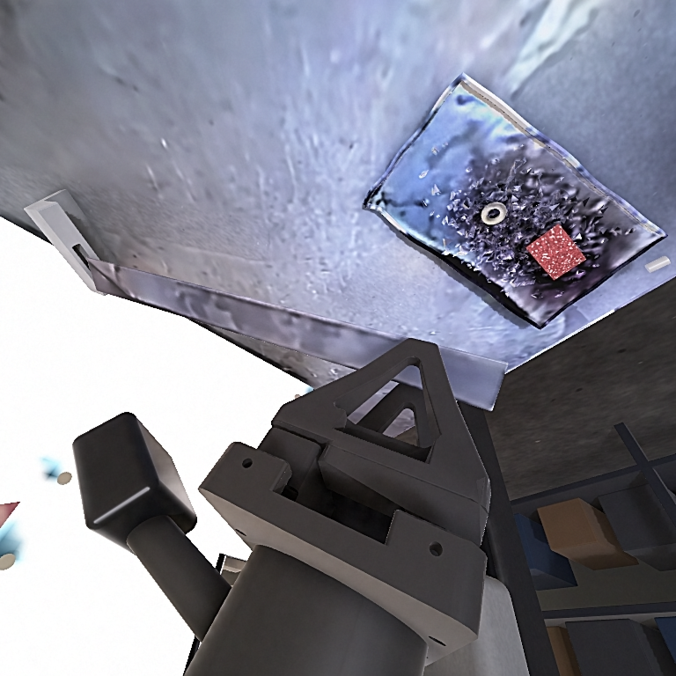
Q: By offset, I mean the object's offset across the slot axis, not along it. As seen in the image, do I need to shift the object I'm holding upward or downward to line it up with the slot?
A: upward
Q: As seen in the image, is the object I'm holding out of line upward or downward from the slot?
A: downward
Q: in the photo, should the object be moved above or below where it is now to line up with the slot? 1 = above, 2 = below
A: 1
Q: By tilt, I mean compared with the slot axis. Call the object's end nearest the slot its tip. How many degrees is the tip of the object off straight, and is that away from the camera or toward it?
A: 9.0°, toward the camera
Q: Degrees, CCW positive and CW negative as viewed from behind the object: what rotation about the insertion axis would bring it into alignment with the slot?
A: 18.6°
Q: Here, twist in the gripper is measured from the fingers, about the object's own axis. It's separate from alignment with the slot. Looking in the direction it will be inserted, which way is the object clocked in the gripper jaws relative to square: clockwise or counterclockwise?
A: Clockwise
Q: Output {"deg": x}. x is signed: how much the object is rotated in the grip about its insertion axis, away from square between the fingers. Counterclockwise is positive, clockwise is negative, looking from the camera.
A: {"deg": -16.6}
